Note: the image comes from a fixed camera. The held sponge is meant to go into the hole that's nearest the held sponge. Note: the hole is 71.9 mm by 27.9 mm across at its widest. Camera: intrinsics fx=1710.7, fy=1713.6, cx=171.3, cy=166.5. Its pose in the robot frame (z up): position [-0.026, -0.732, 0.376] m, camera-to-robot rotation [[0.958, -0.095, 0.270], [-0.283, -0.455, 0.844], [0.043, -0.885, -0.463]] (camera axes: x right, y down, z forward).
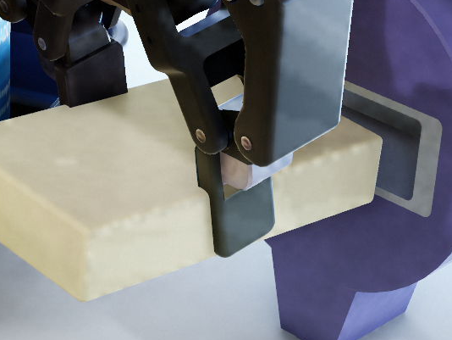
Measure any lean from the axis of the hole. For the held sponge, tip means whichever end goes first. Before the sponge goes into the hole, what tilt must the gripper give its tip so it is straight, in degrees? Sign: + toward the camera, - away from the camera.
-3°

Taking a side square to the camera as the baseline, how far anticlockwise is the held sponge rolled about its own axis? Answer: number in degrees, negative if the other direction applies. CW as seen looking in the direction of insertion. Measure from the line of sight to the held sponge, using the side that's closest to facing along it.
-35

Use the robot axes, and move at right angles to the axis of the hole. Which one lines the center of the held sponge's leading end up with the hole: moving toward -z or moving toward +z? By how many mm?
3 mm +z

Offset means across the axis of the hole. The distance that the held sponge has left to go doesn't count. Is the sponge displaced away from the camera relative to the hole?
Yes

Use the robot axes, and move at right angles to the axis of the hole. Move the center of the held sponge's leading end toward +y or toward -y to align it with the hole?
-y

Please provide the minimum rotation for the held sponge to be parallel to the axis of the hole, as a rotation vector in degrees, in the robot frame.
[1, -2, 6]

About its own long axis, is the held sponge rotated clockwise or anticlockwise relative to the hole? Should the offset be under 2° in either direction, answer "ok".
ok

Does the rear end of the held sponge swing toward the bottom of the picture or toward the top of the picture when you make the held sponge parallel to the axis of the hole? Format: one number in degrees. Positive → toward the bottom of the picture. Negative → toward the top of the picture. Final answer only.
+6

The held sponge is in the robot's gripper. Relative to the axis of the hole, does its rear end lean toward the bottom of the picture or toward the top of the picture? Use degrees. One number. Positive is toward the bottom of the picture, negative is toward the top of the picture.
-6

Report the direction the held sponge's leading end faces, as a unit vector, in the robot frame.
[0.92, 0.40, -0.05]

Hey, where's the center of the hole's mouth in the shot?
(326, 122)

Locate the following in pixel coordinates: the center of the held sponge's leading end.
(304, 128)

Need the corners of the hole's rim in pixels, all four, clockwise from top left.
(245, 46), (422, 121), (411, 202), (240, 123)

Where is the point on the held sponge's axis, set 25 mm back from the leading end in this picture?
(247, 145)

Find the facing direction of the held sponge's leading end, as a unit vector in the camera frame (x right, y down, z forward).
[0.76, -0.23, 0.61]

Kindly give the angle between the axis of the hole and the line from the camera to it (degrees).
44

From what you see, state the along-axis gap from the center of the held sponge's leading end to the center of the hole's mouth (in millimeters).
4

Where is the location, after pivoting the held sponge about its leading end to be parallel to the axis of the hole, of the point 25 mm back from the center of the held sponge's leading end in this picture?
(252, 151)

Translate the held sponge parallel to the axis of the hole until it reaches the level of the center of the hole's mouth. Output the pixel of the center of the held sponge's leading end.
(313, 124)
